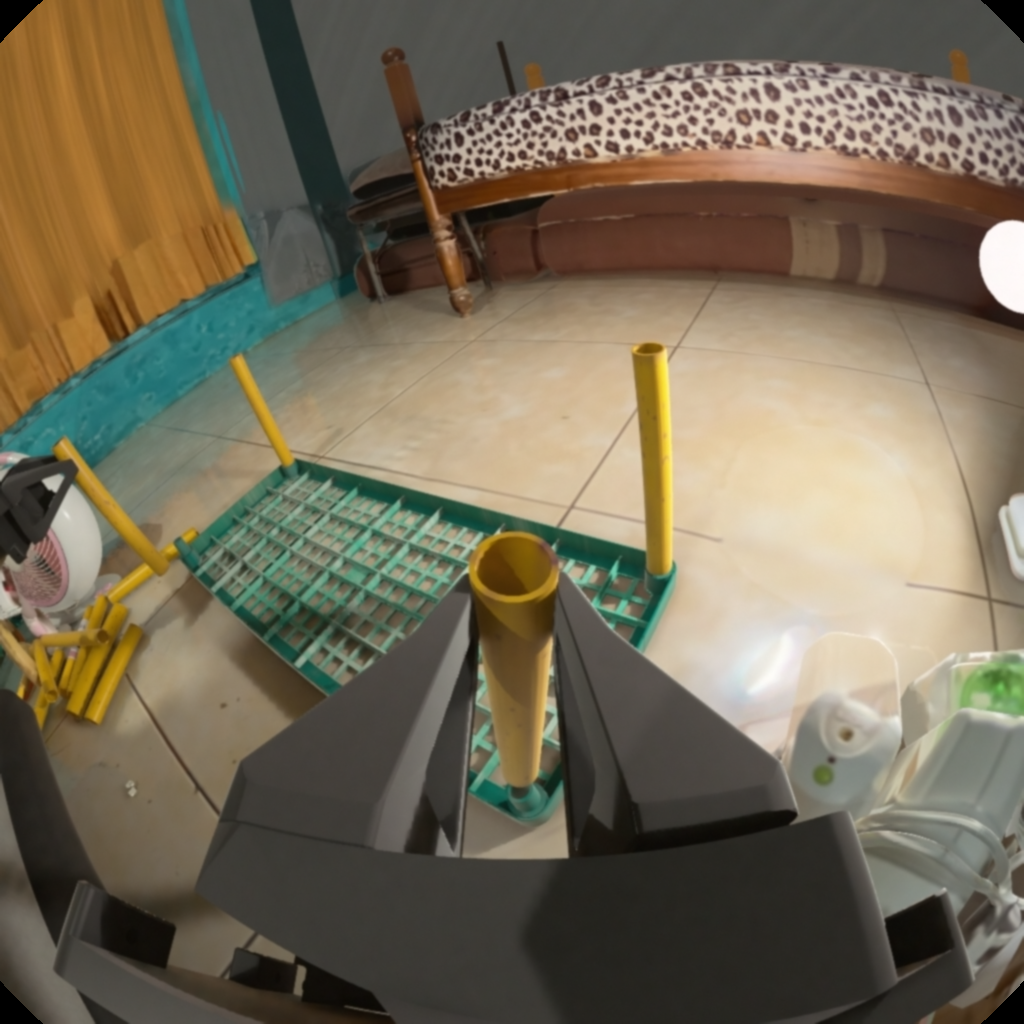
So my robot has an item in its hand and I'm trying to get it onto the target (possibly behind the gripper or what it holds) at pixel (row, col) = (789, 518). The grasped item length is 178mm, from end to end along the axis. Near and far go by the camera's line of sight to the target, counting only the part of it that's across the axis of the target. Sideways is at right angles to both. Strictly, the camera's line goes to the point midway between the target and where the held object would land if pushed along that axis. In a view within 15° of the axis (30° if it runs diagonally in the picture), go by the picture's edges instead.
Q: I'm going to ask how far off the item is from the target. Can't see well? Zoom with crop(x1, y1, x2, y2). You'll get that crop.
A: crop(470, 730, 570, 830)
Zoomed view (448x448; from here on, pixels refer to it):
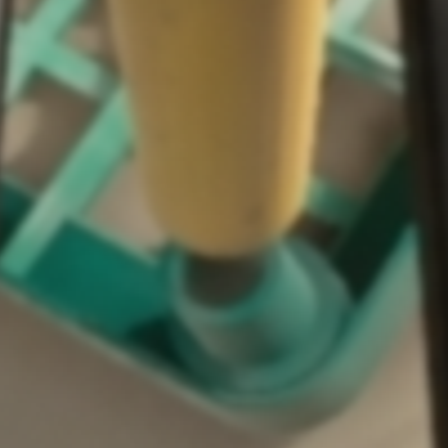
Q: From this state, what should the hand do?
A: Swing the item's rear end 7° left and 10° to the far side, pivoting on its leading end. Move the item 6.5 mm left and 4.8 mm to the near side. Then guide it straight on.
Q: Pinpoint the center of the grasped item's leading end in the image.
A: [224, 179]
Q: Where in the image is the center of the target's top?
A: [219, 265]
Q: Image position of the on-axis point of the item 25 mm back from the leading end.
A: [222, 126]
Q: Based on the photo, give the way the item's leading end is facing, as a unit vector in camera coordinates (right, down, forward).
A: [0.02, 0.71, 0.71]
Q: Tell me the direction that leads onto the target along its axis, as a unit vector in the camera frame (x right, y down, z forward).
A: [0.22, 0.75, 0.63]
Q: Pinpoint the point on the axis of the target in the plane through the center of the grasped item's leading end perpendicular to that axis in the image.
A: [199, 239]
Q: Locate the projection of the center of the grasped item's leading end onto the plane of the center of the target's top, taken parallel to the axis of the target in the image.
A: [242, 208]
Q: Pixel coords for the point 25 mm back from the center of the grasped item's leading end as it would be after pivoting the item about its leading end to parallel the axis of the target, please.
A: [177, 109]
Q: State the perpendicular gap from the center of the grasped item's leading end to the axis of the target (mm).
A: 8.1
